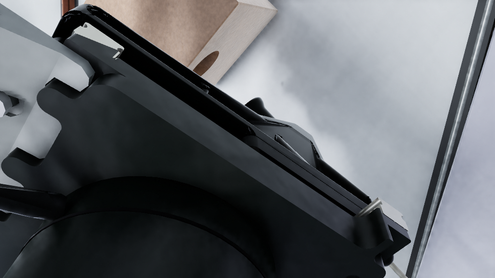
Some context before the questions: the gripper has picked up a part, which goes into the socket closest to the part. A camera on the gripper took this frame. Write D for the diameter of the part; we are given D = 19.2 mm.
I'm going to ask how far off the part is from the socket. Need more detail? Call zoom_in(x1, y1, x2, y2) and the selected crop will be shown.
zoom_in(180, 40, 290, 150)
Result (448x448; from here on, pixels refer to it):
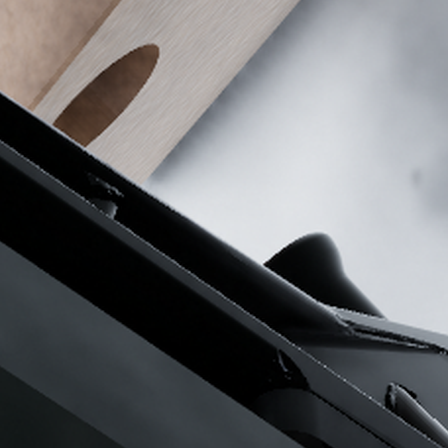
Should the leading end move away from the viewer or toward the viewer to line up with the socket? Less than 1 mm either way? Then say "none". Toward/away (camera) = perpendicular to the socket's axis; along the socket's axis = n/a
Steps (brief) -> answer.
Leading end at (260, 279), socket at (97, 108)
Gap along the axis ≈ 27.3 mm
Pushed straight in, it lands at (102, 119)
Its miss has a component of 11.9 px away from the viewer
Scale that way ≈ 2.14 px/mm
Offset = 11.9 / 2.14 = 5.6 mm
Answer: toward
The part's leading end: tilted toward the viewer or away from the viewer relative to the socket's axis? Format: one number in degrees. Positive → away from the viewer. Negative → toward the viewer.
+4
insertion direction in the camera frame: [-0.70, -0.71, 0.05]
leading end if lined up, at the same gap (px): (259, 273)
